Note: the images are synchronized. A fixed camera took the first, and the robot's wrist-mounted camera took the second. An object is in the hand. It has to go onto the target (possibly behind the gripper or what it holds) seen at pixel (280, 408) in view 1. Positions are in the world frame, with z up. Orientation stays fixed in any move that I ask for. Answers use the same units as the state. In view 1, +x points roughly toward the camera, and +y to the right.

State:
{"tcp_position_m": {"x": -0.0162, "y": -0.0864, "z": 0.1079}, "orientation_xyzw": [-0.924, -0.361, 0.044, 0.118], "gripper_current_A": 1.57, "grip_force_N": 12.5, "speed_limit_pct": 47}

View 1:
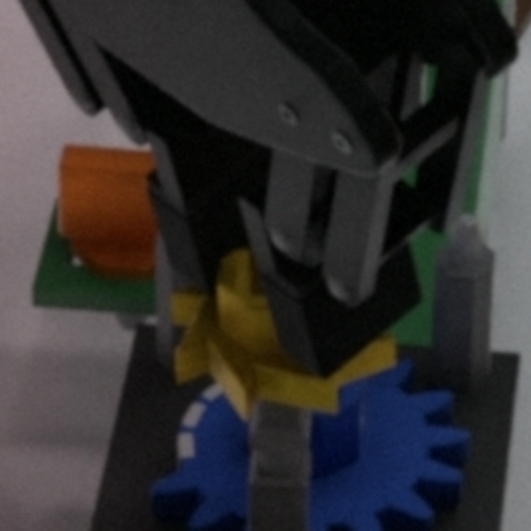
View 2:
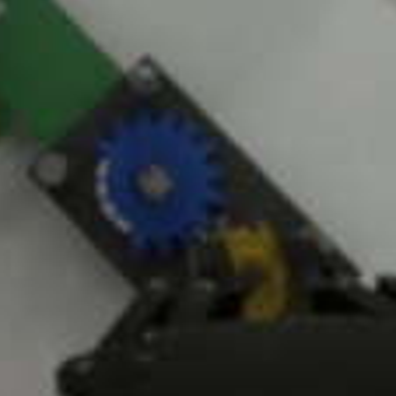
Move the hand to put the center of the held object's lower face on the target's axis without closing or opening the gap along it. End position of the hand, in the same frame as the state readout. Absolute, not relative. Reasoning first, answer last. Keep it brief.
Now at {"x": -0.0162, "y": -0.0864, "z": 0.1079}
Move by {"x": 0.0001, "y": -0.0004, "z": 0.0000}
x: -0.0162 + 0.0001 = -0.0161
y: -0.0864 - 0.0004 = -0.0868
z: 0.1079 + 0.0000 = 0.1079
Final answer: {"x": -0.0161, "y": -0.0868, "z": 0.1079}
